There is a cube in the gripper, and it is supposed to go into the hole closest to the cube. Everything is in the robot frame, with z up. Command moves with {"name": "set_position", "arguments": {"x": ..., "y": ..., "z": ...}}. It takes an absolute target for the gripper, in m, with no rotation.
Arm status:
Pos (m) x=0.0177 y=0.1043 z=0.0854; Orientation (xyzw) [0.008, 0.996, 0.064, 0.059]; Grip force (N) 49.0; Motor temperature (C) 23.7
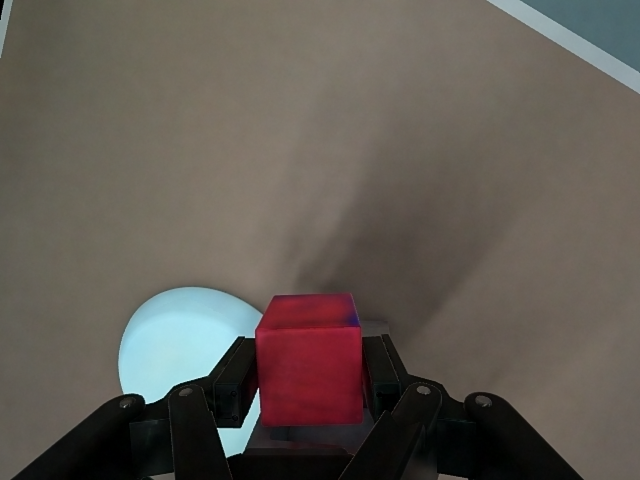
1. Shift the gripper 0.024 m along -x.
{"name": "set_position", "arguments": {"x": -0.0063, "y": 0.1043, "z": 0.0854}}
